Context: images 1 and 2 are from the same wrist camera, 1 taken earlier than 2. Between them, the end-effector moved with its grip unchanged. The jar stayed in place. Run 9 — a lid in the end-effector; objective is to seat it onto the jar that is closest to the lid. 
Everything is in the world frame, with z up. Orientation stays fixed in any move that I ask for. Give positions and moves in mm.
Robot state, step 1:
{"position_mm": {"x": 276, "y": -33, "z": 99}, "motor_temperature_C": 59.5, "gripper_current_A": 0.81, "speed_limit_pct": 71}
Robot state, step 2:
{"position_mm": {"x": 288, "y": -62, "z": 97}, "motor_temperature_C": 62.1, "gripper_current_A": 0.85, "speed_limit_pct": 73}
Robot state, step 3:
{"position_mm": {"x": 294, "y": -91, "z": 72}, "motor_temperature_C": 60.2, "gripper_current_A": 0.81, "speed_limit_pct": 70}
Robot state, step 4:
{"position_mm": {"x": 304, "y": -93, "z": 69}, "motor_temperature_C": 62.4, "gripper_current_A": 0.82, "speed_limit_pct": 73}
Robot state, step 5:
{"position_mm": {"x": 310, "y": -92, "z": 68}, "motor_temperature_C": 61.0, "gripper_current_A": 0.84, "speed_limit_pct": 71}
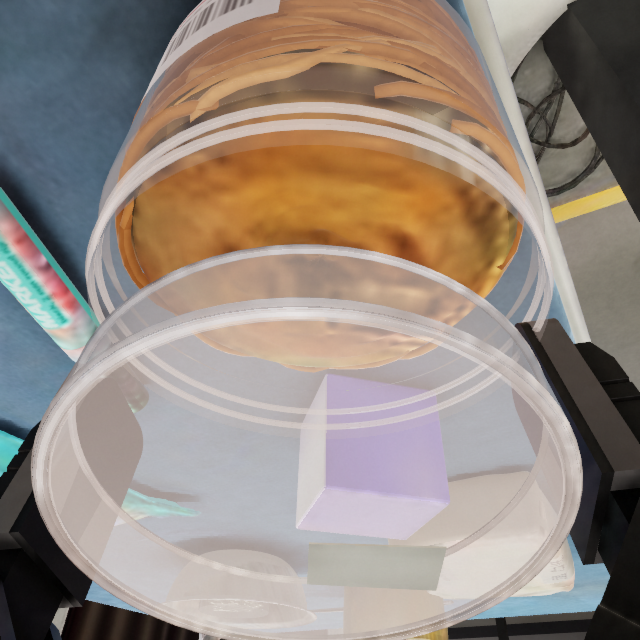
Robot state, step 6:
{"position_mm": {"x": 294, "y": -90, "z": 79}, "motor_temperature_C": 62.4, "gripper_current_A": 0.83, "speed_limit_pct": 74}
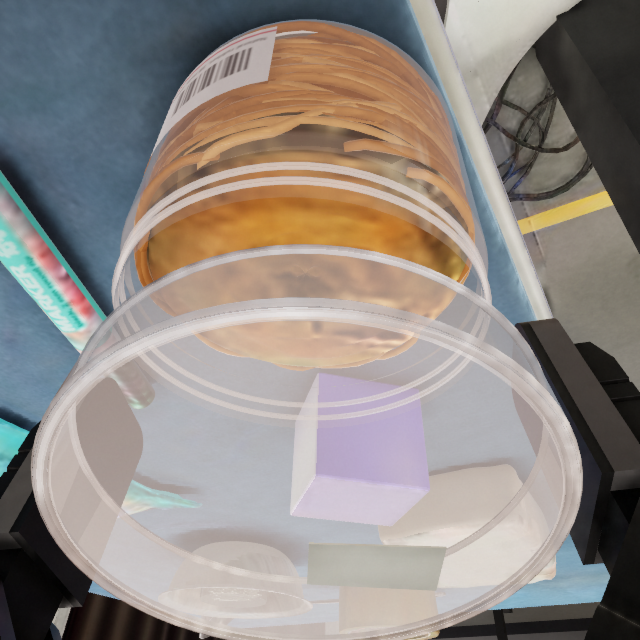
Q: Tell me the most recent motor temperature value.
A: 62.4 C
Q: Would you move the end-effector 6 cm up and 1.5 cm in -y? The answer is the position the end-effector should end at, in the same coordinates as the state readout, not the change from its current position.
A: {"x": 294, "y": -105, "z": 139}
